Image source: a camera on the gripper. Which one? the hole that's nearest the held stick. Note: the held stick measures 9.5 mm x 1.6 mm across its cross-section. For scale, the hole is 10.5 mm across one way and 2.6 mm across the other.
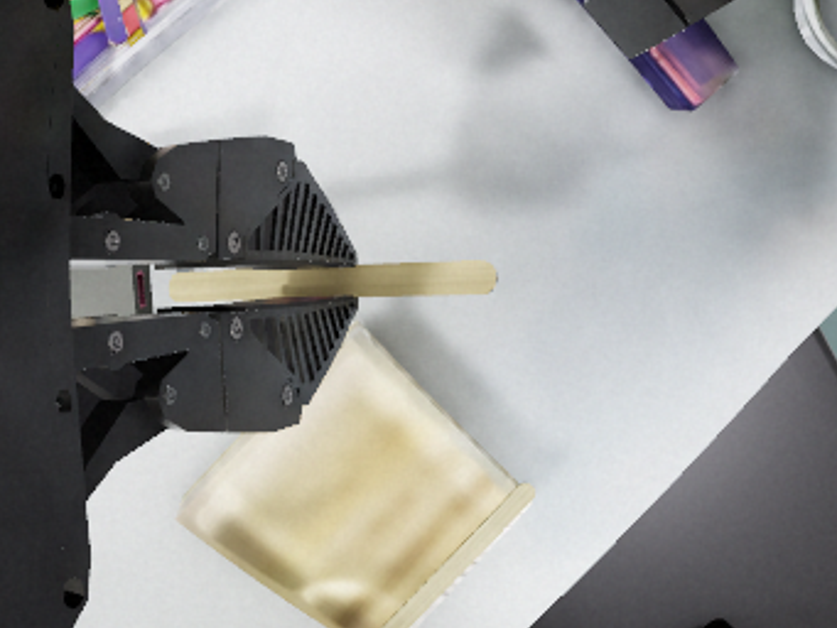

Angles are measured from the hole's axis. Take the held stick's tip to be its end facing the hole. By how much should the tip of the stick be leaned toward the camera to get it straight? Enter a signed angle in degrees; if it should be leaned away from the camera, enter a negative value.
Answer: -5°
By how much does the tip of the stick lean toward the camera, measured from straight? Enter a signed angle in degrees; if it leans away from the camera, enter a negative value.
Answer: 5°
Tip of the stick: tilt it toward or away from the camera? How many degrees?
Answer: Away, 5°
